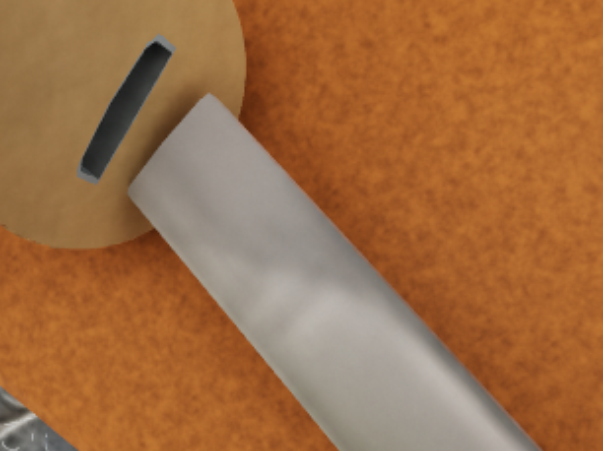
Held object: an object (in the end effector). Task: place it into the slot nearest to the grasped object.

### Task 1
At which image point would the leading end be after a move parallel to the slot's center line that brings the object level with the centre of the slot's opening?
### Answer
(158, 137)
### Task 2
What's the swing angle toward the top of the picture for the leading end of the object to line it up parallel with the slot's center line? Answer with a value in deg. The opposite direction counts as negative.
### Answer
-11.7
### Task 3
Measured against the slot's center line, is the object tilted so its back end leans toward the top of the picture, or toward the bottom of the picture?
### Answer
Down
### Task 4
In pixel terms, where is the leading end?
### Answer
(169, 145)
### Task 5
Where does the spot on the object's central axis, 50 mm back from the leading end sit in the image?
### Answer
(317, 318)
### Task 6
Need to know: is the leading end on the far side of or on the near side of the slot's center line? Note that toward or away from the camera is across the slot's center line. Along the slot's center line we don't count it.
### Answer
Far side
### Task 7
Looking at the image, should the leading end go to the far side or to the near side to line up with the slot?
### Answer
Near side
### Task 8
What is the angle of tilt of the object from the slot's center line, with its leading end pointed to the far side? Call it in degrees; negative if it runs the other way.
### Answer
-10.0
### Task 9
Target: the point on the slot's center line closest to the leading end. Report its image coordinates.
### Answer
(134, 118)
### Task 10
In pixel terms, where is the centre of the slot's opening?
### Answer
(123, 110)
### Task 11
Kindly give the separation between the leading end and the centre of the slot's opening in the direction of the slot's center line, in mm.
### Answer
4 mm
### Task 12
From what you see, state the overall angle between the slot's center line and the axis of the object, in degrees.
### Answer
15.4 degrees
